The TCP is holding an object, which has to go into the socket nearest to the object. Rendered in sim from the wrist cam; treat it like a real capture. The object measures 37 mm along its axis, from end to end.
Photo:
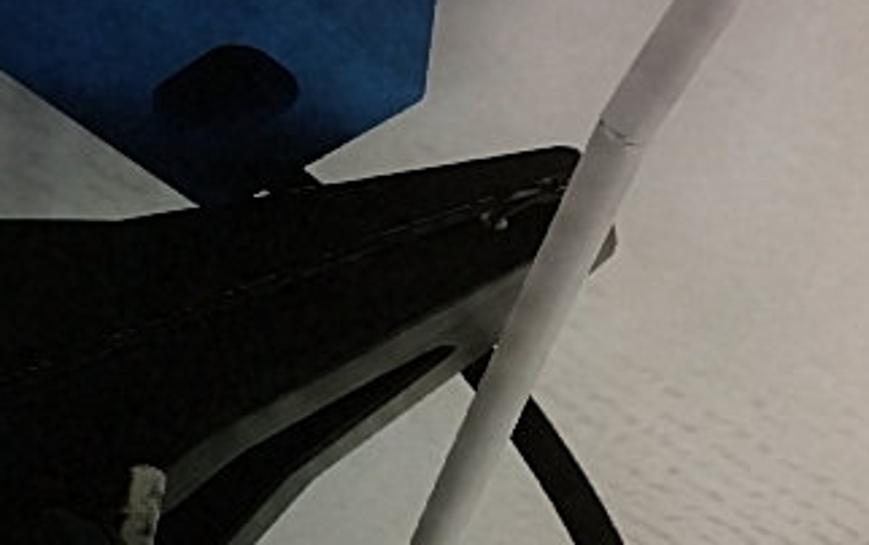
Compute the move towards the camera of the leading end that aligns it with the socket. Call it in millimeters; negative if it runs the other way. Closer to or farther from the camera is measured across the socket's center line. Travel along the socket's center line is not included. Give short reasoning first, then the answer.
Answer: Leading end at [118, 486], socket at [224, 95]
Gap along the axis ≈ 32.4 mm
Pushed straight in, it lands at [197, 109]
Its miss has a component of 18.3 px away from the camera
Scale that way ≈ 8.97 px/mm
Offset = 18.3 / 8.97 = 2.0 mm
So: 2.0
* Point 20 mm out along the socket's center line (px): [179, 318]
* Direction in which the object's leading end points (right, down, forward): [0.17, -0.80, 0.57]
